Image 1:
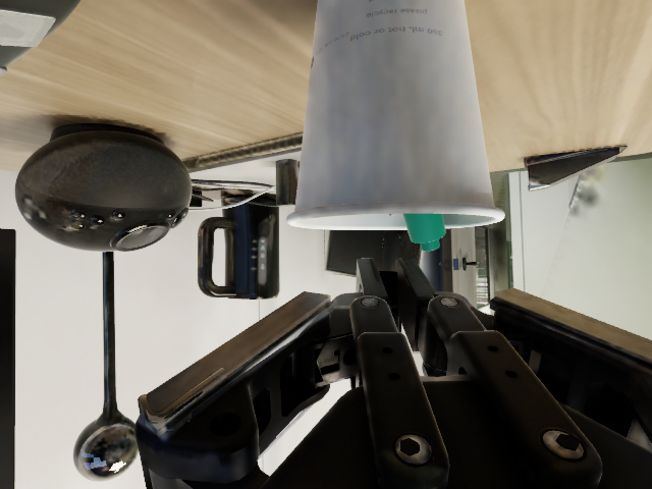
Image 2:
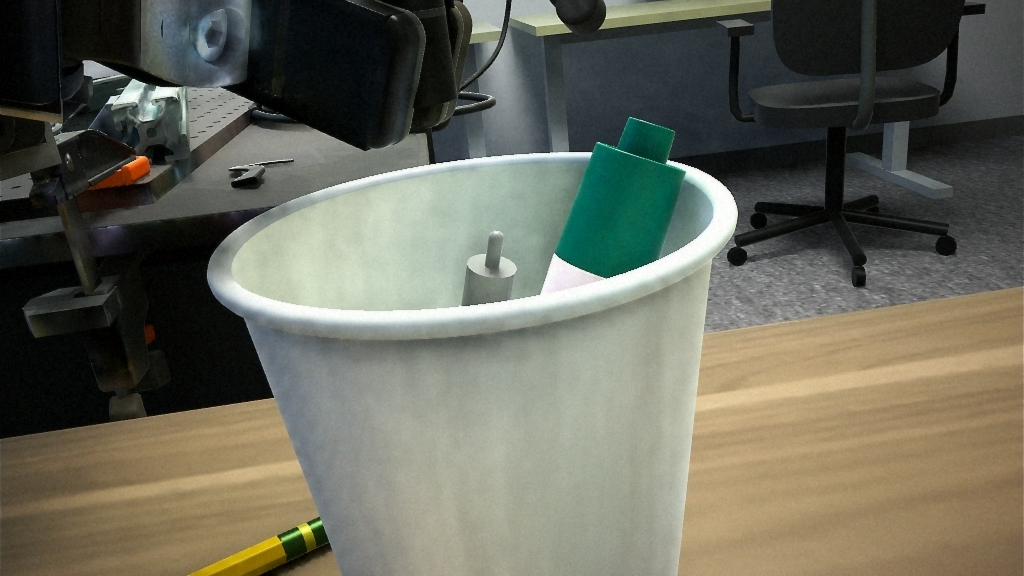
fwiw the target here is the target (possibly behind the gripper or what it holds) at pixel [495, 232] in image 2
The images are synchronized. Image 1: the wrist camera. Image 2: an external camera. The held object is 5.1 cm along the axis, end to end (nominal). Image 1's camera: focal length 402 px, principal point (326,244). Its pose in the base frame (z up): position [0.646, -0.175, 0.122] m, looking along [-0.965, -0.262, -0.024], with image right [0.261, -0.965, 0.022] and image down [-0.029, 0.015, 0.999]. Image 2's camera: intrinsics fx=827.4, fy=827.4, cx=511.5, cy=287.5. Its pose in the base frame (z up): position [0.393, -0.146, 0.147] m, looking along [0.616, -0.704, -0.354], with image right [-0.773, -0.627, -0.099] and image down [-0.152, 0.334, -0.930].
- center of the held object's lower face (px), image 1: (384,271)
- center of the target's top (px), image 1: (391,216)
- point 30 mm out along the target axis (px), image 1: (393,285)
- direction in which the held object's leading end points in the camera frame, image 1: [-0.01, -1.00, 0.03]
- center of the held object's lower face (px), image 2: (420,101)
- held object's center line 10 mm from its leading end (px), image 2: (411,38)
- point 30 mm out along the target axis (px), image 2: (476,54)
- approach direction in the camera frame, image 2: [0.10, 0.93, 0.35]
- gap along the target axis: 23.7 mm
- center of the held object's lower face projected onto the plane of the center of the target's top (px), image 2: (439,239)
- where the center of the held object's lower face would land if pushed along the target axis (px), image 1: (382,214)
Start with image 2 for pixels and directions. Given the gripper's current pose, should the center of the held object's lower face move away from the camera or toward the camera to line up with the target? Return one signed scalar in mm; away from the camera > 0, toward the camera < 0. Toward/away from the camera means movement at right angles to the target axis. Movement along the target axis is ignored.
0.4
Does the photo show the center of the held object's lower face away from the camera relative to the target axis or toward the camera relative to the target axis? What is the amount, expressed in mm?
toward, 0.4 mm
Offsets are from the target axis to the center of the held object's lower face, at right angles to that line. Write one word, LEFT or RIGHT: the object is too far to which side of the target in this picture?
LEFT
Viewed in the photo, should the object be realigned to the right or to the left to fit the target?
Right
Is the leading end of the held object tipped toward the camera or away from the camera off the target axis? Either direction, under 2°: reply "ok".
ok
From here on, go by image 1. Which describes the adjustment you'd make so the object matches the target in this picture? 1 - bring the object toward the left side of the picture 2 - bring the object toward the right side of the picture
2
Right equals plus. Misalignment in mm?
-3.8 mm
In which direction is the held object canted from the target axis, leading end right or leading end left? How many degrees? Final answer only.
right, 0.9°
